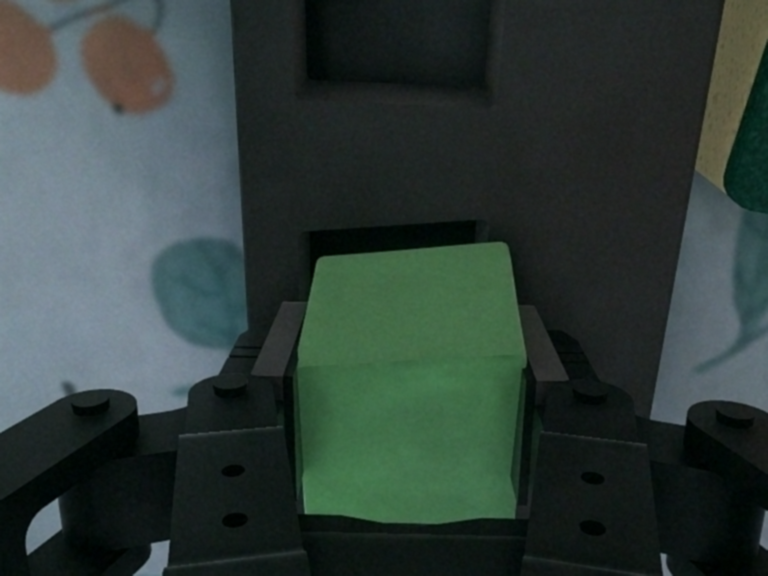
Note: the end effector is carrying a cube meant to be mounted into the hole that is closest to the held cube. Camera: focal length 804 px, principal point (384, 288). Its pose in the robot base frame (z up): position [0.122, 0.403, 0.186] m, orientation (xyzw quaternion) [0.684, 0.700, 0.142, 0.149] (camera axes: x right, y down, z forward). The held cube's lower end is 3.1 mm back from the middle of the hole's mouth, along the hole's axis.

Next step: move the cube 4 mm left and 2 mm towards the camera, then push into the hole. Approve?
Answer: Not yet. Swing the cube's rear end 6 degrees towards the camera, pivoting on its leading end. Then make that move, and guide it straight in.
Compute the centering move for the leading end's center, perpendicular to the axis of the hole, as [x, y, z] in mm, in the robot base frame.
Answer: [-2.2, -4.2, 0.0]
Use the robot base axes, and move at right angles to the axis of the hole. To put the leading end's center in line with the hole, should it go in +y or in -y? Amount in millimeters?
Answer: -y, 4 mm
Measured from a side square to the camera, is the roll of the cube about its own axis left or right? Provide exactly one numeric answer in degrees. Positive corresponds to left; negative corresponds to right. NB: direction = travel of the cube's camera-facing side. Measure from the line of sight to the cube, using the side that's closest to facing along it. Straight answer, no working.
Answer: -1
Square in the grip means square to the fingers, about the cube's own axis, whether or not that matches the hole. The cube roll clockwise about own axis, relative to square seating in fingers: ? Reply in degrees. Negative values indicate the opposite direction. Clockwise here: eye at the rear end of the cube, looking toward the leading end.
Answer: -1
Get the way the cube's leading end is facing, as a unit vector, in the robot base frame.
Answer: [-0.10, 0.01, -0.99]
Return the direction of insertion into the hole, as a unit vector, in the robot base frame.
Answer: [0.00, 0.00, -1.00]
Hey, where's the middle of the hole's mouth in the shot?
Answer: (391, 305)
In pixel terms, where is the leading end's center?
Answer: (411, 321)
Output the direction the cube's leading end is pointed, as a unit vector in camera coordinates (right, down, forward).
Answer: [0.02, -0.49, 0.87]
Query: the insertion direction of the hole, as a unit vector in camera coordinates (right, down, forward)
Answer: [0.01, -0.40, 0.92]
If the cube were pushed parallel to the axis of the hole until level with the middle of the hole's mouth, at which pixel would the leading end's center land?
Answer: (410, 315)
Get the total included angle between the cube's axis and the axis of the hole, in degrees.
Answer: 6 degrees
